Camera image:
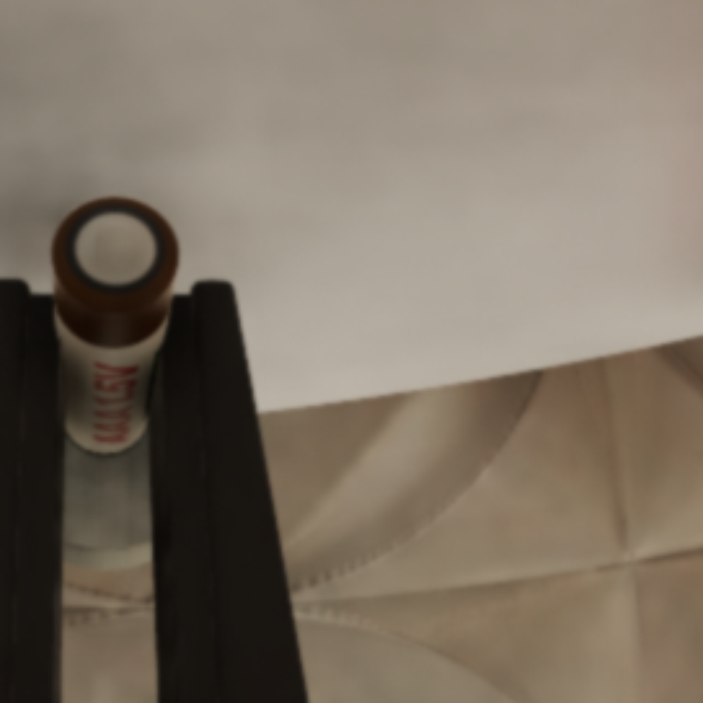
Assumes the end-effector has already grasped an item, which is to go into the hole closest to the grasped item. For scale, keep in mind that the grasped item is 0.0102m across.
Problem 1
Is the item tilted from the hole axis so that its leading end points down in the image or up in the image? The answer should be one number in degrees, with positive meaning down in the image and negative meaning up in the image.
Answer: 4.5
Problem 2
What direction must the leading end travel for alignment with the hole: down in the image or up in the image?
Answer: Up
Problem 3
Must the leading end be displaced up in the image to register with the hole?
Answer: Yes
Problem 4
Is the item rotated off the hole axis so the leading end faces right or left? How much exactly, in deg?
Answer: Left, 1.0 degrees
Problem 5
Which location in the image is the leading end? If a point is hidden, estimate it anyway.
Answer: (105, 413)
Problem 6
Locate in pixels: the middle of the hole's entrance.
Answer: (104, 413)
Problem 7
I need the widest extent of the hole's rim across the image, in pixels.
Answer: 90 px
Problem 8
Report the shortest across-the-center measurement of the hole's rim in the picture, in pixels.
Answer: 86 px
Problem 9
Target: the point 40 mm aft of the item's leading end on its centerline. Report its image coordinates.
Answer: (114, 265)
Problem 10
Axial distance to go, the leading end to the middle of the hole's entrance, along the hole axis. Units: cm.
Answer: Can't tell exactly when looking along the axis: probably 0.20 to 1.60 cm. A side view would help.
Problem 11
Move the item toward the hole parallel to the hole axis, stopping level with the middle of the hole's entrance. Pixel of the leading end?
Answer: (105, 426)
